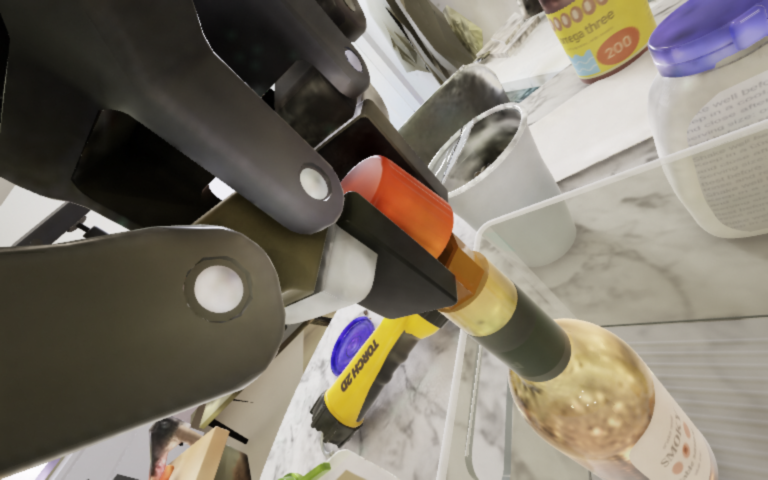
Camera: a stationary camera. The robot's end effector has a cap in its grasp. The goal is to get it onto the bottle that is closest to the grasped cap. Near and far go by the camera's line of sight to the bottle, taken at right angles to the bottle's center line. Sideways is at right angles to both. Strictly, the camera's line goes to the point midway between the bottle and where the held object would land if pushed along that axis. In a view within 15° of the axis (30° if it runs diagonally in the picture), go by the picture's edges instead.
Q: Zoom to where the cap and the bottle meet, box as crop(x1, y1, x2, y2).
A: crop(300, 120, 490, 310)
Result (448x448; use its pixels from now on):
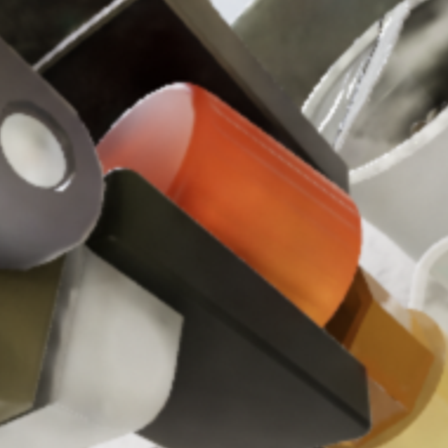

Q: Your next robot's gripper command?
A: Swing the cap's back end 4 degrees up in the image and 8 degrees farther from the camera, pivoting on its leading end. Move the cap 2.1 mm down in the image. Then push it straight on.
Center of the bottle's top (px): [305, 326]
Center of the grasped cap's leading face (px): [275, 276]
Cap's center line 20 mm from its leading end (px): [140, 174]
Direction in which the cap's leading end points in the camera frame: [0.70, 0.48, 0.53]
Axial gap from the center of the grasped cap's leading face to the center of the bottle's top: 7.4 mm
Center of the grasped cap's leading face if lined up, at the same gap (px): [262, 289]
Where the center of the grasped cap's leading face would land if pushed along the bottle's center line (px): [318, 313]
